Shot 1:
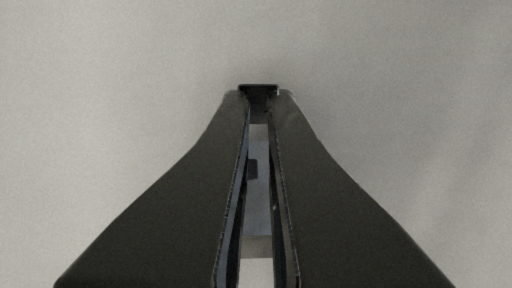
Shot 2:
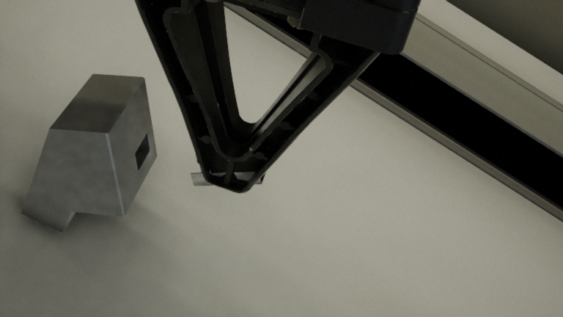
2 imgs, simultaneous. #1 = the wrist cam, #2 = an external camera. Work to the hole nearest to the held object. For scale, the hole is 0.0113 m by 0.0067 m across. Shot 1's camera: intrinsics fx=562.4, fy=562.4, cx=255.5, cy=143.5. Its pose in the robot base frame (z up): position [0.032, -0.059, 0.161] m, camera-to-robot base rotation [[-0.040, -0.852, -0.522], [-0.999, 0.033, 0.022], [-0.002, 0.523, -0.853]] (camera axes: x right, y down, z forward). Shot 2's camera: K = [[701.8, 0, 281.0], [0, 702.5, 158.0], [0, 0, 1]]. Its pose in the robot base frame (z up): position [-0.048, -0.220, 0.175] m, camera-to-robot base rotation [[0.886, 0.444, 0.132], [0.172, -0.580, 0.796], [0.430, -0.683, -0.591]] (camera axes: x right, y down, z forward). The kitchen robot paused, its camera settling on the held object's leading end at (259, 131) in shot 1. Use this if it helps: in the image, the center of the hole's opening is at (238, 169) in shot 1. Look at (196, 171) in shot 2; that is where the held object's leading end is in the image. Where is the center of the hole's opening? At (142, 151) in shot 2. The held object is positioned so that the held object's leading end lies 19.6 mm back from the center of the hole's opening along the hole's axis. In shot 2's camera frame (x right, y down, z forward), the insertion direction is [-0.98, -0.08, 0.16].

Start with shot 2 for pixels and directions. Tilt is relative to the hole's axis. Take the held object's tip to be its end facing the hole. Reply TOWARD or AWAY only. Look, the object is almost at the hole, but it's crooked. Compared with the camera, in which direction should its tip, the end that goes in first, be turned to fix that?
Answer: TOWARD
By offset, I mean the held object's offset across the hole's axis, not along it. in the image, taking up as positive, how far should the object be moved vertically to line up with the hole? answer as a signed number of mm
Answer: +4.6 mm
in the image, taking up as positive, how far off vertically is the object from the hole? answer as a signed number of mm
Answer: -4.6 mm
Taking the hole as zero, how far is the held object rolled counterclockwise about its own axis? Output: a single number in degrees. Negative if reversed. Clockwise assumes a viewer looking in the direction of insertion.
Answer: -1.5
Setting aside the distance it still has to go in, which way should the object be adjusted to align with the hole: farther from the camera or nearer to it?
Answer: Farther
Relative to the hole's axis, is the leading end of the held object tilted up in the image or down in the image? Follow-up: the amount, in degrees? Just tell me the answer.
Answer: 6.3° down
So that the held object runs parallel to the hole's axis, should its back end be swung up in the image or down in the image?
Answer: down
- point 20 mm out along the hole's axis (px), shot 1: (233, 132)
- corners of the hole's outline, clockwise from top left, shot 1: (218, 160), (257, 158), (257, 179), (218, 180)
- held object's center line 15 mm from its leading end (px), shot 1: (258, 105)
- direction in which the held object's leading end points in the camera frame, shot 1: [0.02, 0.38, 0.92]
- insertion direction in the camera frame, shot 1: [0.04, 0.51, 0.86]
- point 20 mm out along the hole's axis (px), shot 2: (203, 156)
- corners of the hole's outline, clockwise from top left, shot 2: (147, 133), (149, 150), (138, 171), (135, 153)
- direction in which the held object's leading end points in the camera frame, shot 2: [-0.97, 0.03, 0.25]
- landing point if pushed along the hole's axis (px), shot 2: (135, 166)
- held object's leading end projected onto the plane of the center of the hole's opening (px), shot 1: (261, 167)
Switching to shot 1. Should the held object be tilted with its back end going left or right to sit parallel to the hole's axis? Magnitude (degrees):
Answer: 0.0°
